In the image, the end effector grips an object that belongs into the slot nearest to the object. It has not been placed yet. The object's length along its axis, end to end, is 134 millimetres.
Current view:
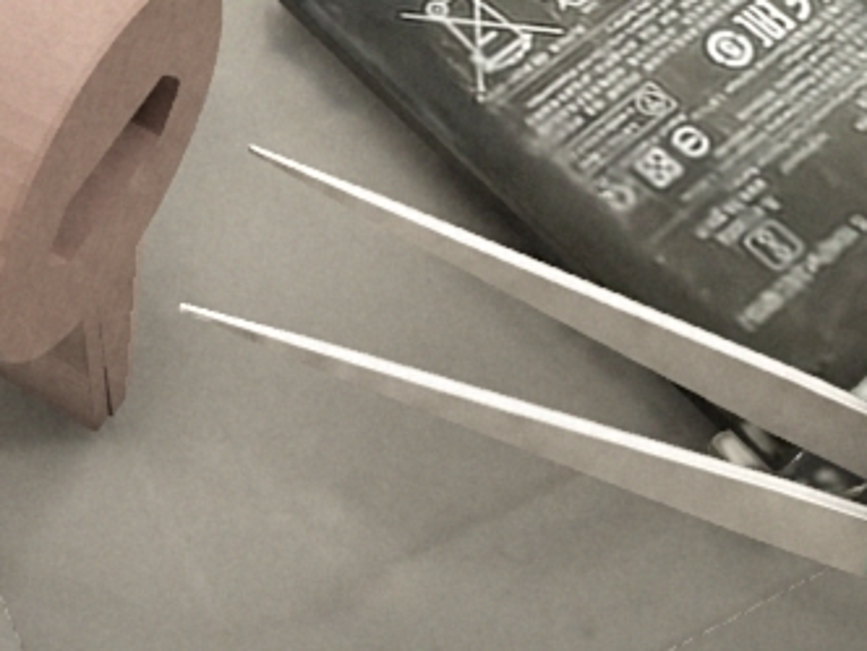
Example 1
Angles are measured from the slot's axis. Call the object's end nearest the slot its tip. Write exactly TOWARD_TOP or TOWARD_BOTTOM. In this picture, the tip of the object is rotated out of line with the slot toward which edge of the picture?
TOWARD_BOTTOM
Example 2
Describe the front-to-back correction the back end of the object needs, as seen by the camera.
Leaning toward the camera
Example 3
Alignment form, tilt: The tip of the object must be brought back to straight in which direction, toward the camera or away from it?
The tip must be brought back 11° away from the camera.
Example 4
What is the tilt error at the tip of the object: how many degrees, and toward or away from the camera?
11° toward the camera
